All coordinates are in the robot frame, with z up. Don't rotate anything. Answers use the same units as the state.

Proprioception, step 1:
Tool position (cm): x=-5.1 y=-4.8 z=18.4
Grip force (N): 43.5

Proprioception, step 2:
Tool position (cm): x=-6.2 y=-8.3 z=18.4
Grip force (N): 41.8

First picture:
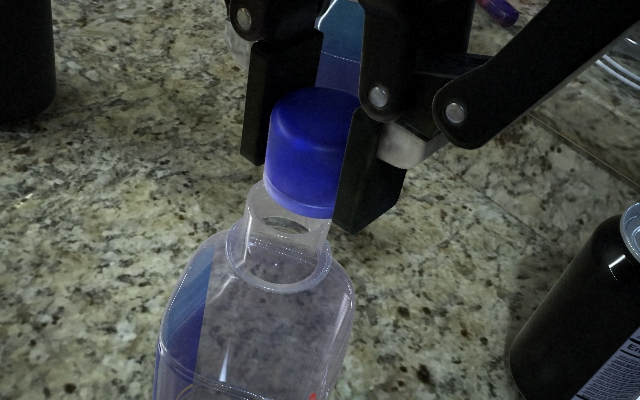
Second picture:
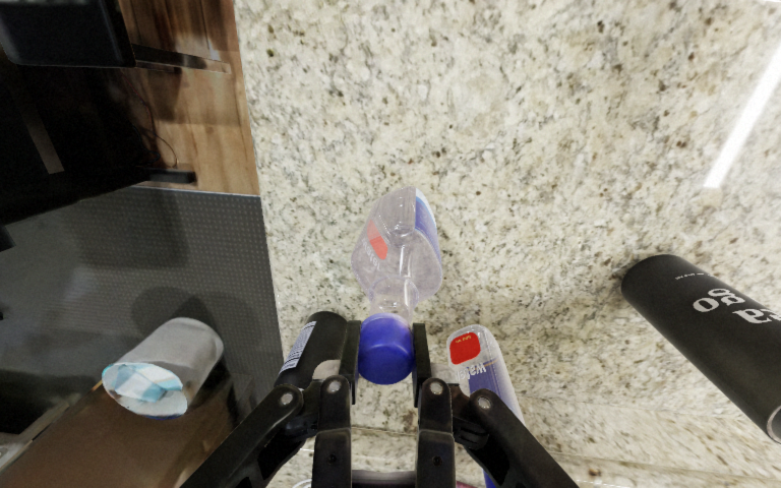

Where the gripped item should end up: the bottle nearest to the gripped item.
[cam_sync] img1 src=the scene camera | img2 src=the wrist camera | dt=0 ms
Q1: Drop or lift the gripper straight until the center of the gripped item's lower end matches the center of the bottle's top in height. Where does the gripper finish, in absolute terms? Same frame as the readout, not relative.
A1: x=-6.2 y=-8.3 z=17.6

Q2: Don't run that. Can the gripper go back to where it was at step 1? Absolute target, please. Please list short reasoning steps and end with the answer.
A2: Now at x=-6.2 y=-8.3 z=18.4
Move by x=1.1 y=3.5 z=0.0
x: -6.2 + 1.1 = -5.1
y: -8.3 + 3.5 = -4.8
z: 18.4 + 0.0 = 18.4
Answer: x=-5.1 y=-4.8 z=18.4

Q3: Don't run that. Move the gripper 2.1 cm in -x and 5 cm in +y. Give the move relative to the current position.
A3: x=-2.1 y=5.0 z=0.0
